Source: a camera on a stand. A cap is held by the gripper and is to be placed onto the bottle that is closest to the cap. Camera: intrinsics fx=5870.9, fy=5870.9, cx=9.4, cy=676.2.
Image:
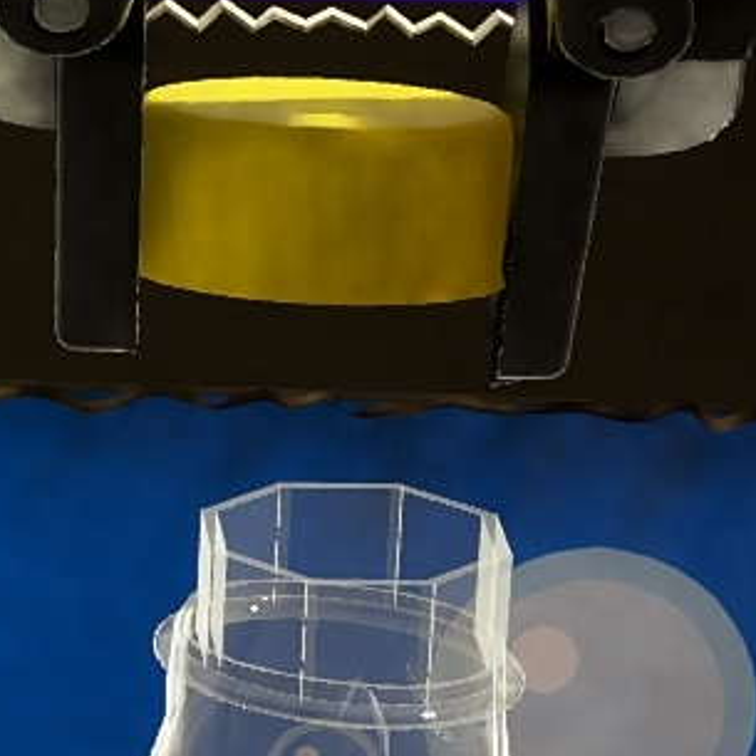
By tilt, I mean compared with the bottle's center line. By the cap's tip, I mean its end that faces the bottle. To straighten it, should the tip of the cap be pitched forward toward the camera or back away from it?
The tip should be pitched back away from the camera.

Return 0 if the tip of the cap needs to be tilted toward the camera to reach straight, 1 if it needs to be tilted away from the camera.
1

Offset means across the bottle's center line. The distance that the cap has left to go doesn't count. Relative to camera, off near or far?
Near

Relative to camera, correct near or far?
Far

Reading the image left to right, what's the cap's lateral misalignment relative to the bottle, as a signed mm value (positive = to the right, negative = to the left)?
-5 mm
